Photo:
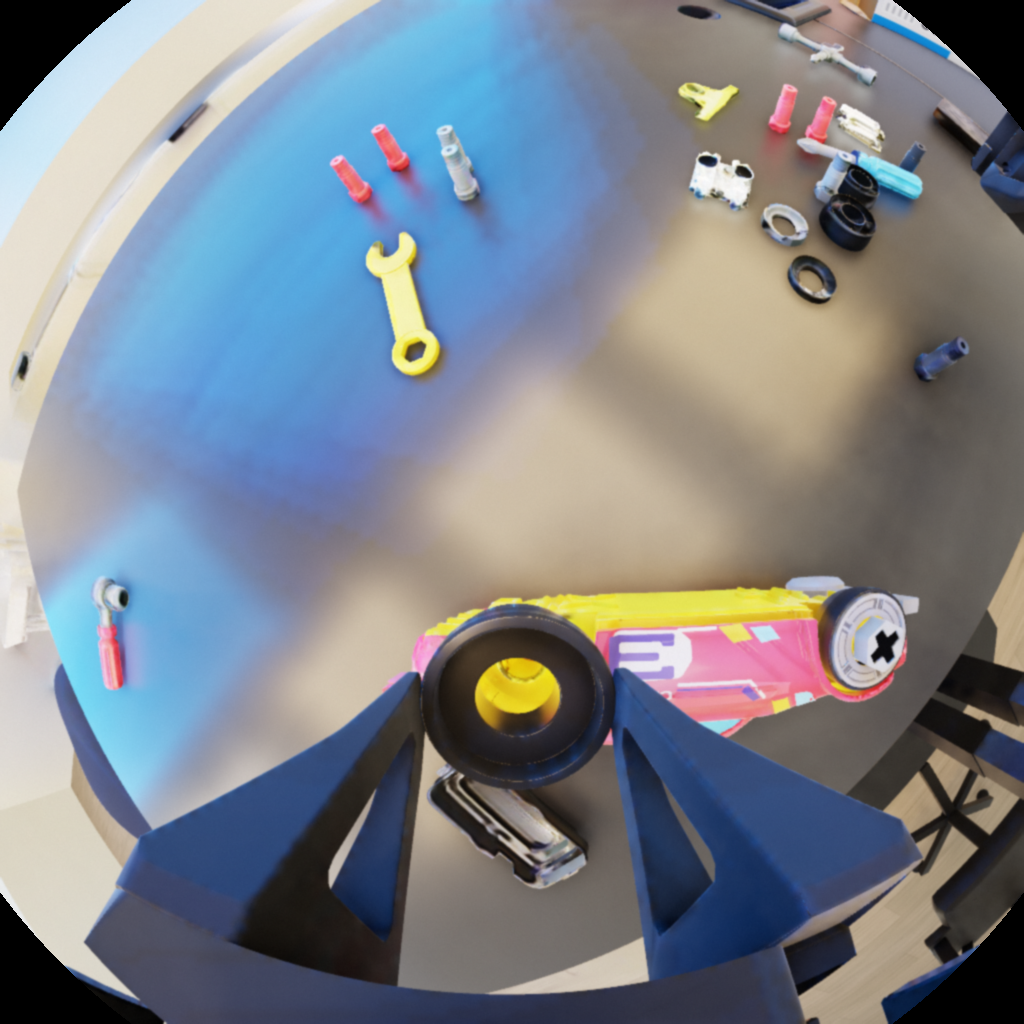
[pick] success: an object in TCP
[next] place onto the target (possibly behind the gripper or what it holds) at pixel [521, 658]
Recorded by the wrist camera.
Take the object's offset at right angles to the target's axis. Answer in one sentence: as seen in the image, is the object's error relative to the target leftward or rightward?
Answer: Its error is rightward.

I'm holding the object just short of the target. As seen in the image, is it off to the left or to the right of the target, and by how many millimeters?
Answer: To the right, 6 mm

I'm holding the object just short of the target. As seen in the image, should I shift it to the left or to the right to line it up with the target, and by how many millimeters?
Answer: To the left, 6 mm

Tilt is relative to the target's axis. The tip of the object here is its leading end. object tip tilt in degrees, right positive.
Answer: -11

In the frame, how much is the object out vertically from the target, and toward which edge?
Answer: 5 mm, toward the top edge
